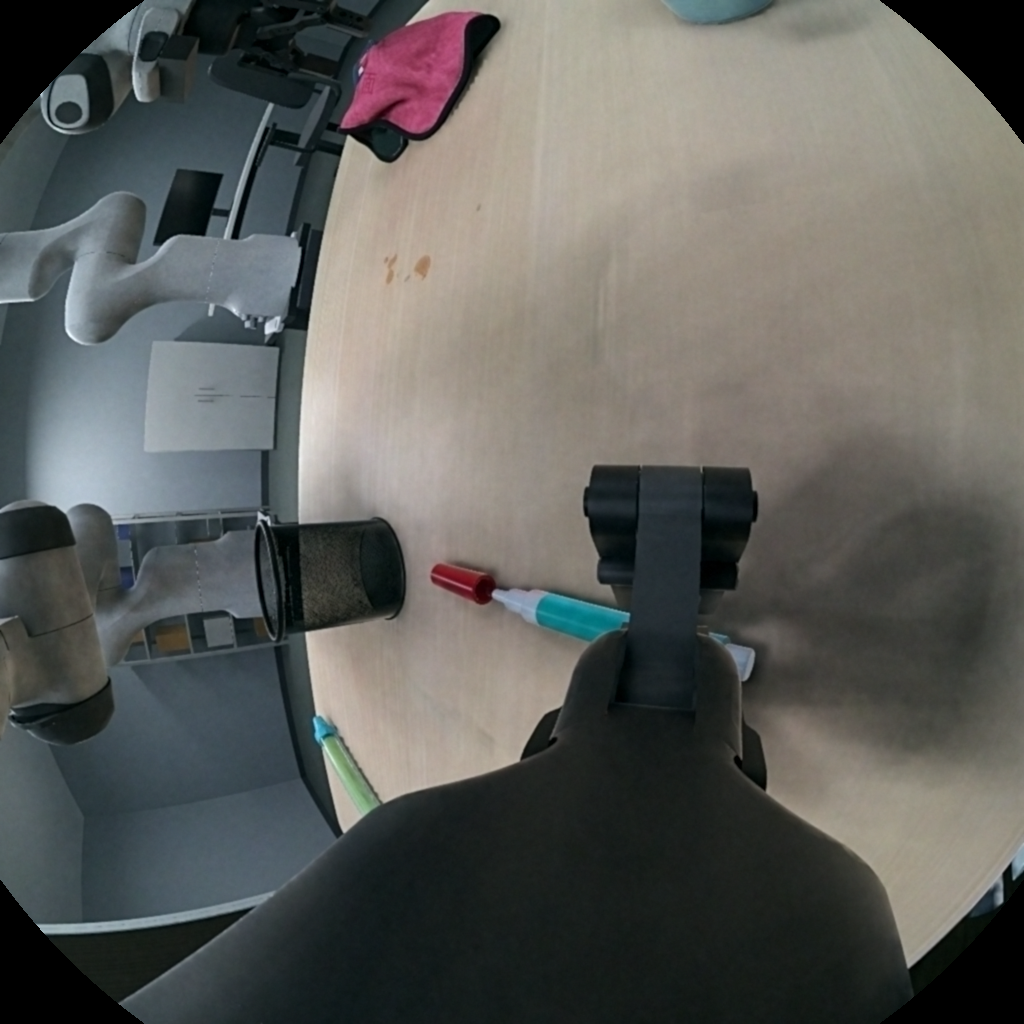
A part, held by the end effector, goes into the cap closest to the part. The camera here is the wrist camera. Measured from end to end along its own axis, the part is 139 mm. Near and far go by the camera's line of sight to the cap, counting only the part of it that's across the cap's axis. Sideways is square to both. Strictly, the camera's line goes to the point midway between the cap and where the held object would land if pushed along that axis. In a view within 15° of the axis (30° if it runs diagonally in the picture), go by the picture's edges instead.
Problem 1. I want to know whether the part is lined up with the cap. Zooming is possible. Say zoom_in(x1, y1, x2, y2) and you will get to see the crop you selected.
zoom_in(450, 530, 550, 630)
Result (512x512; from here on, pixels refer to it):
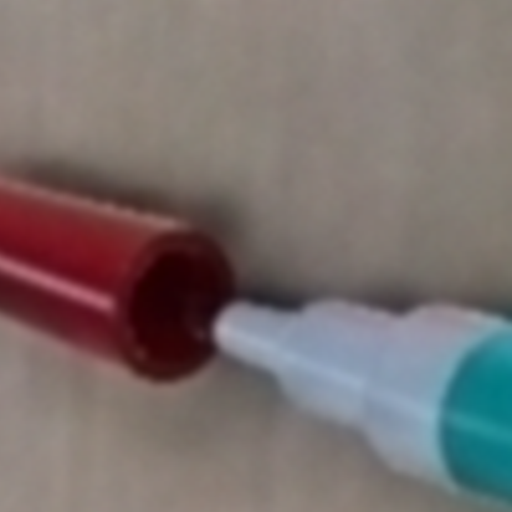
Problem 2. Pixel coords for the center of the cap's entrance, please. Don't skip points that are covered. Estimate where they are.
[177, 307]
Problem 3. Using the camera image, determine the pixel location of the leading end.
[191, 313]
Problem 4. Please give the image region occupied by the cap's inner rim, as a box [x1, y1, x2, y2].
[130, 248, 222, 364]
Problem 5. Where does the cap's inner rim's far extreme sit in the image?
[219, 321]
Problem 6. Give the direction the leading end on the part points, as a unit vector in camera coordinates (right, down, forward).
[-0.67, -0.07, 0.74]
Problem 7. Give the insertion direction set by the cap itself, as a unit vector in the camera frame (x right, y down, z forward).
[-0.68, -0.08, 0.73]
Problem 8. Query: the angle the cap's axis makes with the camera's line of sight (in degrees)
42°
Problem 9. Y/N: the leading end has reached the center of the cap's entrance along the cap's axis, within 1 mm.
yes
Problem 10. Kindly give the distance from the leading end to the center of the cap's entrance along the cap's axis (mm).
0.1 mm
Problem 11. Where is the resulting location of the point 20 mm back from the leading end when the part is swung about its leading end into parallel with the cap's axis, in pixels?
[322, 357]
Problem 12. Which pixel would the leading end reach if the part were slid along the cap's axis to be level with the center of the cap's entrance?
[190, 313]
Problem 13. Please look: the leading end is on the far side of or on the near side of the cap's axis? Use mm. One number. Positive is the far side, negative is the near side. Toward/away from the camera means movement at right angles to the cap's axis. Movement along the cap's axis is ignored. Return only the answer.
1.9
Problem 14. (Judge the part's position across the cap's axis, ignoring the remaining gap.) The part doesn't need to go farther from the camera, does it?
No, it doesn't.
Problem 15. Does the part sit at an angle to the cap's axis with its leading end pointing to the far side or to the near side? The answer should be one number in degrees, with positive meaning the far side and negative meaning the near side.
1
